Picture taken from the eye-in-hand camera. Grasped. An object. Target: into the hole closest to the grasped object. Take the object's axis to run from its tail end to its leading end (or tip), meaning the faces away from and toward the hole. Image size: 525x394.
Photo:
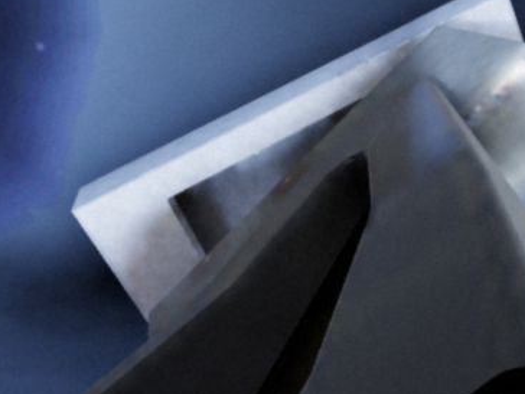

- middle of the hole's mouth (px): (336, 167)
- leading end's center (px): (334, 207)
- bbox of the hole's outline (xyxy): [162, 50, 487, 287]
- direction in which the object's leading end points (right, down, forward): [-0.31, -0.26, 0.92]
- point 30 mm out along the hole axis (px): (383, 217)
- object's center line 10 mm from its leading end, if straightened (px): (351, 229)

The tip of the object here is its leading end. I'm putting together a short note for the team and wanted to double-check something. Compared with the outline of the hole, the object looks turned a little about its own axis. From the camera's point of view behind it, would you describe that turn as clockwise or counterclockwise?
Counterclockwise

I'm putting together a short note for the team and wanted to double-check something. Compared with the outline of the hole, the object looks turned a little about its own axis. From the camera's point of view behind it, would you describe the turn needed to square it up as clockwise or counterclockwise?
Clockwise

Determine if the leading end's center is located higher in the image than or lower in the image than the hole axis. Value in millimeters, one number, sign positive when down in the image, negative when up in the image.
-1.4

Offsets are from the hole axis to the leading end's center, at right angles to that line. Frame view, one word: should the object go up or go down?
down

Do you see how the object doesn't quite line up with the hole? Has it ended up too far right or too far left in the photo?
It's ended up too far left.

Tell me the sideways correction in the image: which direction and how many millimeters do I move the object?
Right, 7.2 mm

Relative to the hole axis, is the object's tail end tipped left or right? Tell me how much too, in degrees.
0°
